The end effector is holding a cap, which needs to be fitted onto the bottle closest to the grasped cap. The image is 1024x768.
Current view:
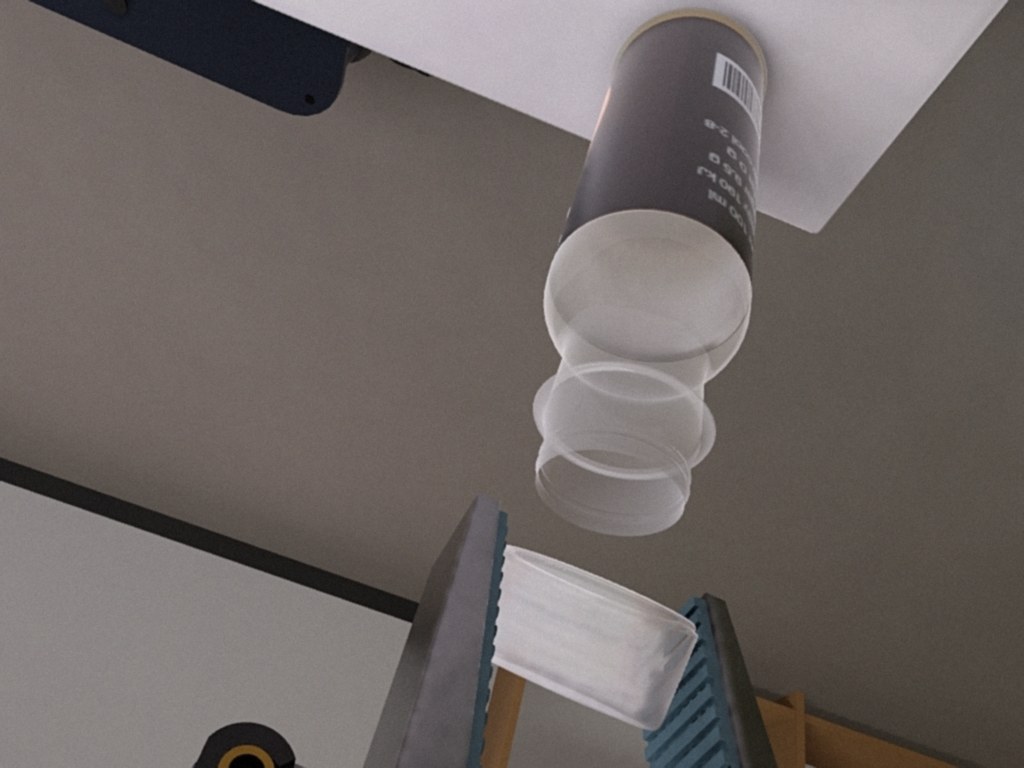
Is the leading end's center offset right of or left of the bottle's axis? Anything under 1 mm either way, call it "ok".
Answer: ok
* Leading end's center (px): [594, 586]
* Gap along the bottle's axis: 0.0242 m
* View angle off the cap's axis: 85°
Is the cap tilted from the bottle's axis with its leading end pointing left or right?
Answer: Right
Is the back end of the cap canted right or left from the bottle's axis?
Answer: Left
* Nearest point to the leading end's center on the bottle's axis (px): [592, 585]
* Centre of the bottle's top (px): [610, 484]
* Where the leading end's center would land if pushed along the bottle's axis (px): [612, 484]
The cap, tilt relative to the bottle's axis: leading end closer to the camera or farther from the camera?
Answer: Closer
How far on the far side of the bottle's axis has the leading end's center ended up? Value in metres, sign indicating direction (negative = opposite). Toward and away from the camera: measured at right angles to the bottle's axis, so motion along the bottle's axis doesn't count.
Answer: 0.0001
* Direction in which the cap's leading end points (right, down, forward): [0.38, -0.88, 0.28]
